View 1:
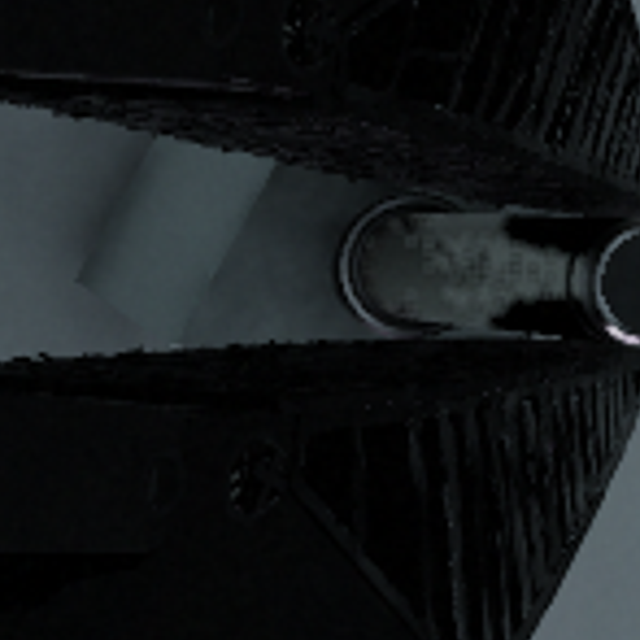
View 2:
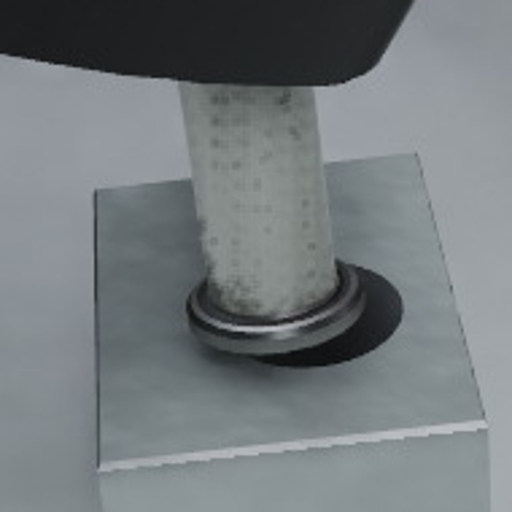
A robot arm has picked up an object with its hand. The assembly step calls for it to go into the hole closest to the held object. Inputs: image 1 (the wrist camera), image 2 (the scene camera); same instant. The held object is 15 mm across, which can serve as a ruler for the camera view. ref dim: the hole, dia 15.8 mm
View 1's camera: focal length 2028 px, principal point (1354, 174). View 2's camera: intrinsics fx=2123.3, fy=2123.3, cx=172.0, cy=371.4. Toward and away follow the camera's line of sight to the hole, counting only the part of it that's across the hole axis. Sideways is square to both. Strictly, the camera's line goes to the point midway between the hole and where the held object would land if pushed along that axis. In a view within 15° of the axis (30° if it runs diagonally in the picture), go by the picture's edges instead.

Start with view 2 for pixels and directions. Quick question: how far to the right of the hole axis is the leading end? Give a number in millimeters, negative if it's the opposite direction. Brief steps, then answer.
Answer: Leading end at (276, 312), hole at (310, 312)
Gap along the axis ≈ 1.8 mm
Pushed straight in, it lands at (278, 329)
Its miss has a component of 33.3 px left
Scale that way ≈ 11.76 px/mm
Offset = 33.3 / 11.76 = 2.8 mm
Answer: -2.8
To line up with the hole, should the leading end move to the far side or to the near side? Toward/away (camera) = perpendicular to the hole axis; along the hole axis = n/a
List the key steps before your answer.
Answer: View 2: leading end at (276, 312), hole at (310, 312)
View 1: leading end at (407, 265), hole at (437, 257)
Let g be the gap along the axis, d the offset away from view 2's camera, and s the offset to the right in view 2
s ≈ -2.8 mm
In view 2 it looks 0.3 mm out along the axis: 0.82 g + 0.57 d + 0.01 s = 0.3
In view 1 it looks 1.8 mm across the axis (down is positive): -1.0 d + 0.07 s = 1.8
Solving: g = 1.8 mm, d = -2.0 mm
Answer: Far side
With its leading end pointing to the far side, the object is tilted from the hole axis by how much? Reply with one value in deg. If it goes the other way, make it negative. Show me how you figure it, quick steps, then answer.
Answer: Leading end at (276, 312)
10 mm back along its center line: (262, 206)
If it were straight, that would be at (266, 212)
The difference has a component of 7.0 px to the far side
At about 6.51 px/mm, that's 7.0 / 6.51 = 1.1 mm
Its back end leans asin(1.1 / 10) = 6° that way, so its leading end points to the near side
Answer: -6
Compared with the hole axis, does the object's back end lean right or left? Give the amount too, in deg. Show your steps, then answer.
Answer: Leading end at (276, 312)
10 mm back along its center line: (262, 206)
If it were straight, that would be at (266, 212)
The difference has a component of 3.9 px left
At about 12.25 px/mm, that's 3.9 / 12.25 = 0.3 mm
Its back end leans asin(0.3 / 10) = 2° that way, so its leading end points right
Answer: Left, 2°
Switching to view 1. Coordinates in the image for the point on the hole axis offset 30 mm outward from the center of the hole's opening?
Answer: (544, 299)
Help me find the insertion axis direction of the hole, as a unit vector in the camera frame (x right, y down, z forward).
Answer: [-0.67, -0.10, 0.74]
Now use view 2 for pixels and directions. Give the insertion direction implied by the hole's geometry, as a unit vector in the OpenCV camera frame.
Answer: [0.11, 0.80, 0.59]
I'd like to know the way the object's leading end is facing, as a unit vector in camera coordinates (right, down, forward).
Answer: [0.14, 0.86, 0.50]
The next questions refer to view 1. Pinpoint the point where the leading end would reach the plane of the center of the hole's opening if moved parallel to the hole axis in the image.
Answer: (402, 263)
